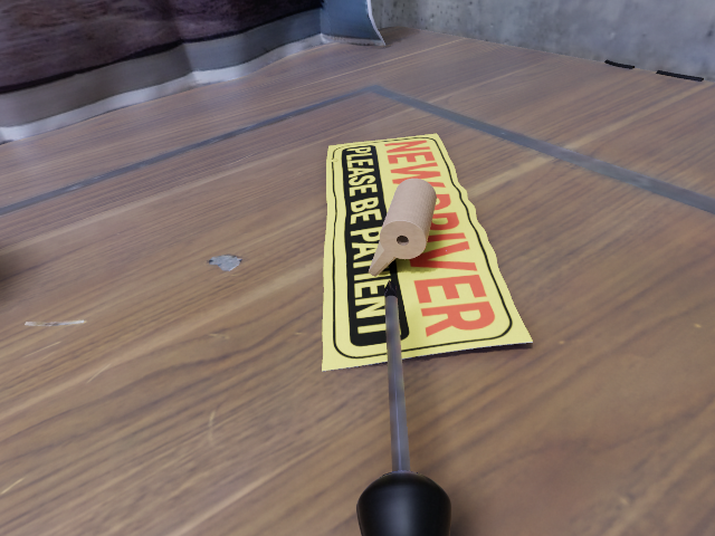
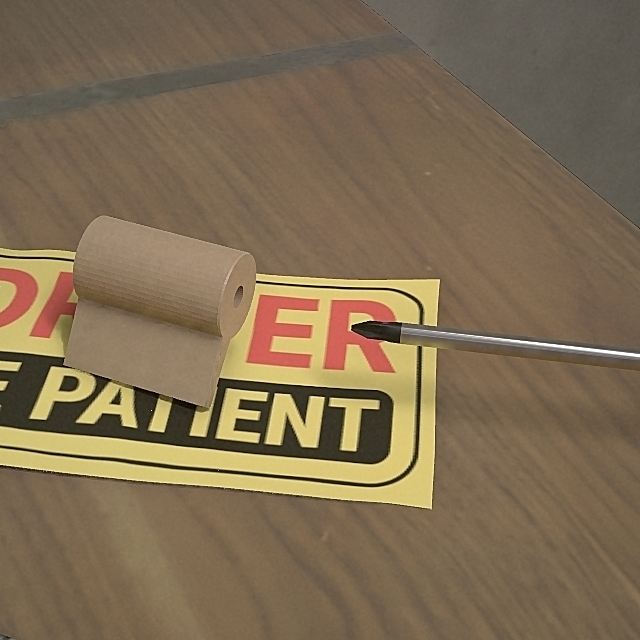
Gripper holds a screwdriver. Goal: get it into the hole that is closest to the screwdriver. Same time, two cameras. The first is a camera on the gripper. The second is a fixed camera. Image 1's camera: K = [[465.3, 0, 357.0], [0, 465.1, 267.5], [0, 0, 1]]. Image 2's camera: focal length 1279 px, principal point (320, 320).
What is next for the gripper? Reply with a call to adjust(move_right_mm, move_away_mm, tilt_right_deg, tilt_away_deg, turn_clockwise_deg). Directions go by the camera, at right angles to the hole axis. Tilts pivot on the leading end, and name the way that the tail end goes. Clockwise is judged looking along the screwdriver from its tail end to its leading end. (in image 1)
adjust(0.3, 0.1, -12, 4, 0)
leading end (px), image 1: (389, 281)
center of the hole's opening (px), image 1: (402, 240)
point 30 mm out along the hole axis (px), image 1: (392, 275)
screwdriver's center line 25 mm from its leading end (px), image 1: (391, 316)
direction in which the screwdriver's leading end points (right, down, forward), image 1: [0.02, -0.61, 0.79]
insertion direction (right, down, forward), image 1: [0.24, -0.62, 0.75]
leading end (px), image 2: (351, 327)
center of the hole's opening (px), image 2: (238, 296)
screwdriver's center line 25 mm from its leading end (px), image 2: (440, 337)
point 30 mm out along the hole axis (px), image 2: (335, 323)
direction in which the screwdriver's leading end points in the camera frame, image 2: [-0.99, -0.11, 0.10]
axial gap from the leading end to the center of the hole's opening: 34.7 mm
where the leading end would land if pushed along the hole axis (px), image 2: (238, 296)
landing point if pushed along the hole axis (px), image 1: (402, 240)
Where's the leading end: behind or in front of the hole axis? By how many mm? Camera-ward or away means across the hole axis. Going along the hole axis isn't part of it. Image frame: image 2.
0.3 mm in front
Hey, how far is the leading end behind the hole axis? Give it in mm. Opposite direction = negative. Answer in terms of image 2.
-0.3
